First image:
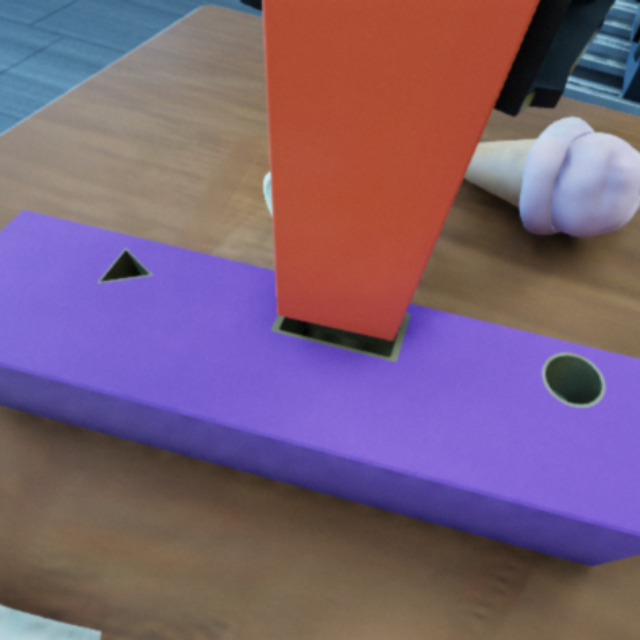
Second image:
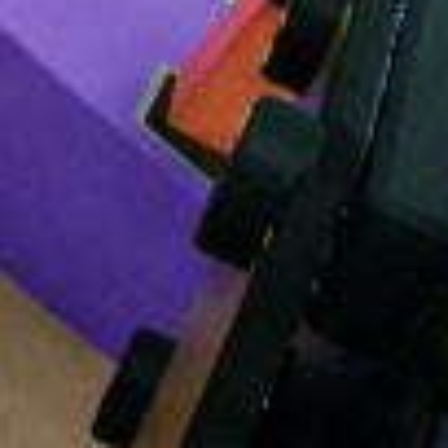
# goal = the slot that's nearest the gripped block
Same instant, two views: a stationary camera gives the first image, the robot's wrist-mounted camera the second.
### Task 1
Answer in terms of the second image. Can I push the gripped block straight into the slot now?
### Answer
No. Tilt the gripped block's rear end 9° toward the bottom of the picture, pivoting on its leading end. Twist it 8° clockwise, as seen from its rear end. Then slide it straight in.
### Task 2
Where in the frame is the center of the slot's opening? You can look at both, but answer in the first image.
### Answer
(342, 322)
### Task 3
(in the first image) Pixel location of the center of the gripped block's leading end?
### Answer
(341, 306)
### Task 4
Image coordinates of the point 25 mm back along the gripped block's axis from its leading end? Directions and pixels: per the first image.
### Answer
(355, 230)
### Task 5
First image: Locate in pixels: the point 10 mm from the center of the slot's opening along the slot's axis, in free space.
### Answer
(341, 295)
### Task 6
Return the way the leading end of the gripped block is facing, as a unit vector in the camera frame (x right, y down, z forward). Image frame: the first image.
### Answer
[-0.21, 0.41, 0.89]
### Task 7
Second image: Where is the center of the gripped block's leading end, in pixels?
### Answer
(250, 139)
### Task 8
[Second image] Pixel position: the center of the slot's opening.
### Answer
(226, 155)
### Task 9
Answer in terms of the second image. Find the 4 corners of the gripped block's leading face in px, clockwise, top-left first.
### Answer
(176, 68), (327, 153), (325, 211), (165, 124)
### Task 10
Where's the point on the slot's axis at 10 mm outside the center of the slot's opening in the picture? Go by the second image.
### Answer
(269, 121)
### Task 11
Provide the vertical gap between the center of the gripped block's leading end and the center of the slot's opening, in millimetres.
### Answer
5.4
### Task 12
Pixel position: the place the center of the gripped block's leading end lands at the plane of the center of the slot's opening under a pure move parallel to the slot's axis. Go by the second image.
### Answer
(226, 158)
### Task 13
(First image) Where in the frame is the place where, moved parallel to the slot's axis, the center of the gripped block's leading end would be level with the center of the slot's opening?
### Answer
(341, 320)
